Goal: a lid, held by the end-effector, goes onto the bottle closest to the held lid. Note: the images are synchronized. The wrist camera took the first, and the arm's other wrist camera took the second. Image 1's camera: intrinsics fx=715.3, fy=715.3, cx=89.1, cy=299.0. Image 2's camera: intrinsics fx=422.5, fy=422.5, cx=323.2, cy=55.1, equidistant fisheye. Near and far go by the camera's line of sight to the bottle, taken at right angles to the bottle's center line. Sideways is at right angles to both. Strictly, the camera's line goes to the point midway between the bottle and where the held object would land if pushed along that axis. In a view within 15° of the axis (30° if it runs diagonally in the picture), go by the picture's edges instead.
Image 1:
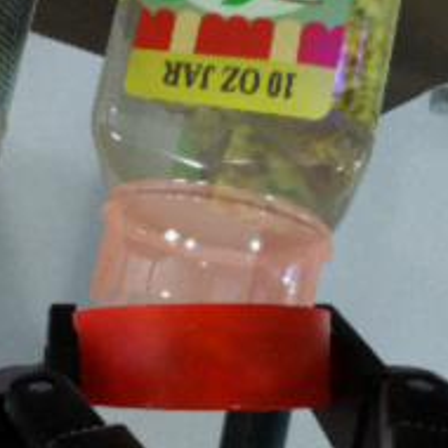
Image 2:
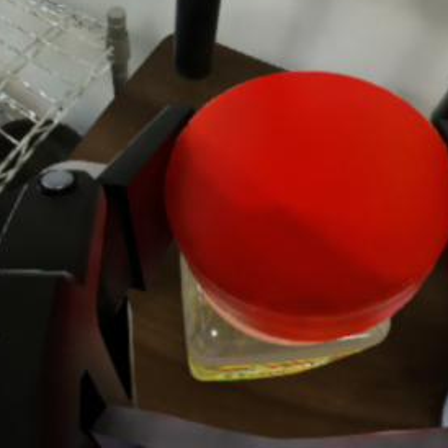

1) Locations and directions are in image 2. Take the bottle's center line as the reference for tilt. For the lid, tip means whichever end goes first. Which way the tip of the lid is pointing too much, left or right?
It points too much to the right.
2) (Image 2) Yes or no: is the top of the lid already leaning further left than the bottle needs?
yes
